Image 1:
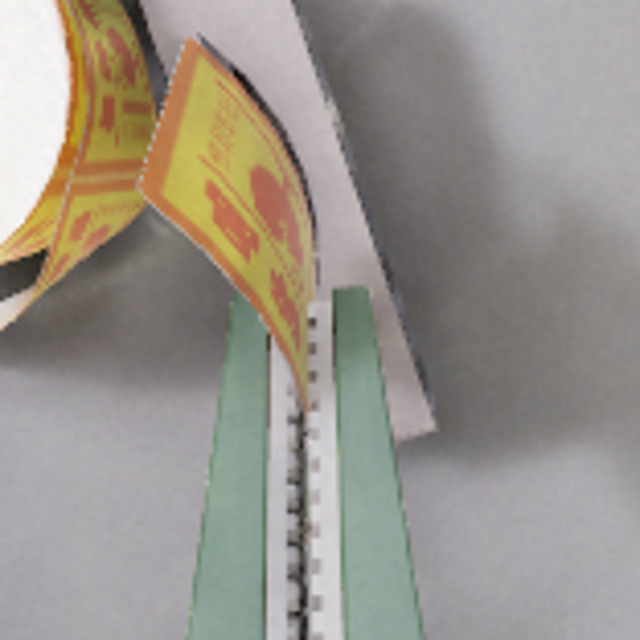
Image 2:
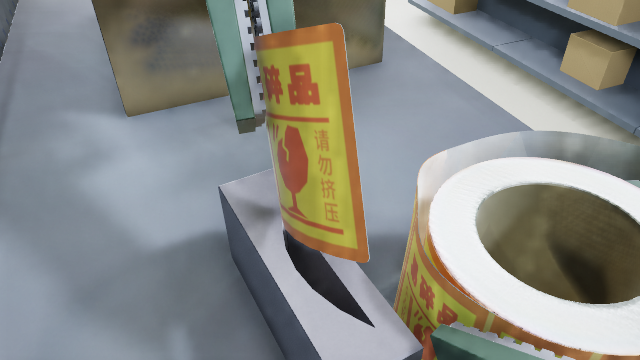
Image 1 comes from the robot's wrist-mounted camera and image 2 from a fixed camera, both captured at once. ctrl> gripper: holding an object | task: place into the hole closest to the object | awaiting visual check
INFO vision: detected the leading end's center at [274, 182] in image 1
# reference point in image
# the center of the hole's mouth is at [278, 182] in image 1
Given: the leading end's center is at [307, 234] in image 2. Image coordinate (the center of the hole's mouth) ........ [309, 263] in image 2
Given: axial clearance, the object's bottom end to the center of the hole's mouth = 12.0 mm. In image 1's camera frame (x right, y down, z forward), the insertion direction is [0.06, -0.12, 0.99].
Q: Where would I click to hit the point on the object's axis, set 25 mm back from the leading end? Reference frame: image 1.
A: [268, 262]
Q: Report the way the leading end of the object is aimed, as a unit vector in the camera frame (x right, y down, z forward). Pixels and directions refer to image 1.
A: [0.00, -0.49, 0.87]
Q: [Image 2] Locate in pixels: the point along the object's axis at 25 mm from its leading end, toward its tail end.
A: [293, 143]
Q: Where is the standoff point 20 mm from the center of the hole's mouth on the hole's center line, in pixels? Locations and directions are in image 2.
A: [307, 210]
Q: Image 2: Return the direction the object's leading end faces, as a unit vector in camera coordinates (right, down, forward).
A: [0.13, 0.95, 0.28]
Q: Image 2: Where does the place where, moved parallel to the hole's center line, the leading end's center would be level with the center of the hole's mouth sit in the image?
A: [308, 264]
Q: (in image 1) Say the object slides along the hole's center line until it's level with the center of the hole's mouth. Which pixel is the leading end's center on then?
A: [281, 179]
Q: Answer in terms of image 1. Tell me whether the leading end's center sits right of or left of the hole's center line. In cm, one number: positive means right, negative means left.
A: 0.05
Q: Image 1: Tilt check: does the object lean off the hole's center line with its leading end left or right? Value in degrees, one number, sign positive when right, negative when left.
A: -3
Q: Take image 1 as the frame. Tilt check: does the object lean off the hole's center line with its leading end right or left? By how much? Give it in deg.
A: 3 deg left
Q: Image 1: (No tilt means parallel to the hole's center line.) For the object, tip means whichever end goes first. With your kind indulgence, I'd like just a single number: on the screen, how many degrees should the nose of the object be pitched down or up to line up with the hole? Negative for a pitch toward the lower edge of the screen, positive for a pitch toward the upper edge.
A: -23°
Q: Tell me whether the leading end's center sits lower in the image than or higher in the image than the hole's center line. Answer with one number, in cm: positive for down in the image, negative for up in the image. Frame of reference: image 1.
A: -0.05
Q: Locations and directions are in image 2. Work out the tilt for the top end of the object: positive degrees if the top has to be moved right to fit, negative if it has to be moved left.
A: +5°
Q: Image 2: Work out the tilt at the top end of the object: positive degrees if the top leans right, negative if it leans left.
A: -5°
